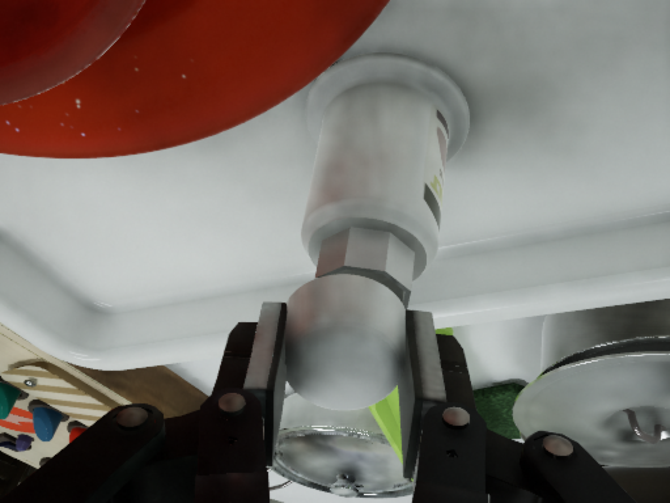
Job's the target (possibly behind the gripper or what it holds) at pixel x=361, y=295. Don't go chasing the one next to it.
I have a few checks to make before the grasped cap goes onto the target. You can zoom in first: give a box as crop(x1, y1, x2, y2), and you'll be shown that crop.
crop(220, 220, 420, 420)
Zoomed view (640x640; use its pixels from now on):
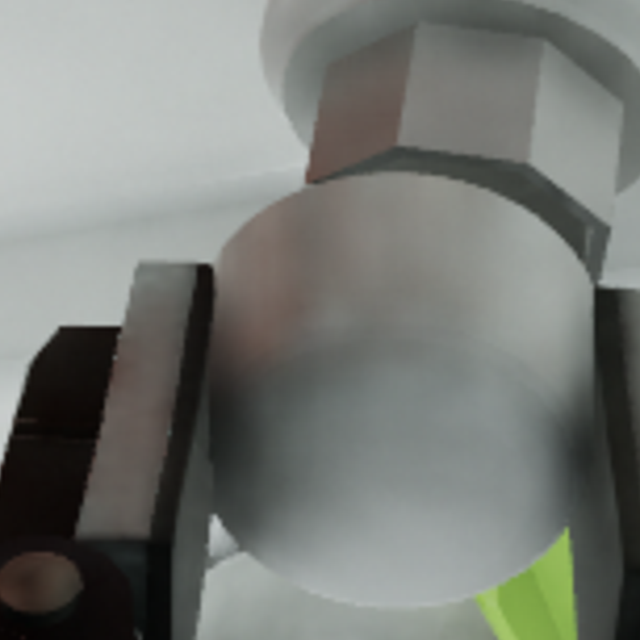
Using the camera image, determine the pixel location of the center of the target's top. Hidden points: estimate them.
[452, 241]
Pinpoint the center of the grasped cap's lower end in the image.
[398, 337]
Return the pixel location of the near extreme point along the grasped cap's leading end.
[416, 173]
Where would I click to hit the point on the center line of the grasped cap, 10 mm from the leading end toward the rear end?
[394, 423]
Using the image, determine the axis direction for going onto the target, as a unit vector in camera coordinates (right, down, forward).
[0.14, -0.79, 0.59]
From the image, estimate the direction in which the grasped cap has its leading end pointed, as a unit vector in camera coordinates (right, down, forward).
[0.04, -0.56, 0.83]
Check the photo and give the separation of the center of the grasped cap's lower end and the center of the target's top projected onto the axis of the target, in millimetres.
9.6
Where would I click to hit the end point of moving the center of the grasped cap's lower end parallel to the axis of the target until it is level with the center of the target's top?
[413, 236]
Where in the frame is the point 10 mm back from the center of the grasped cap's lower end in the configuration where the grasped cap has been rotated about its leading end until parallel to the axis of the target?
[380, 450]
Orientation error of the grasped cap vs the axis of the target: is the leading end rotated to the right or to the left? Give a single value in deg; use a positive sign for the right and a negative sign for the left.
-4
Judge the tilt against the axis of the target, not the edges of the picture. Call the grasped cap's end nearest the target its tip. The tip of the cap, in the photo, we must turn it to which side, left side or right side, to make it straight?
right
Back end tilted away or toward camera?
toward
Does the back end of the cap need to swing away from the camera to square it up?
Yes
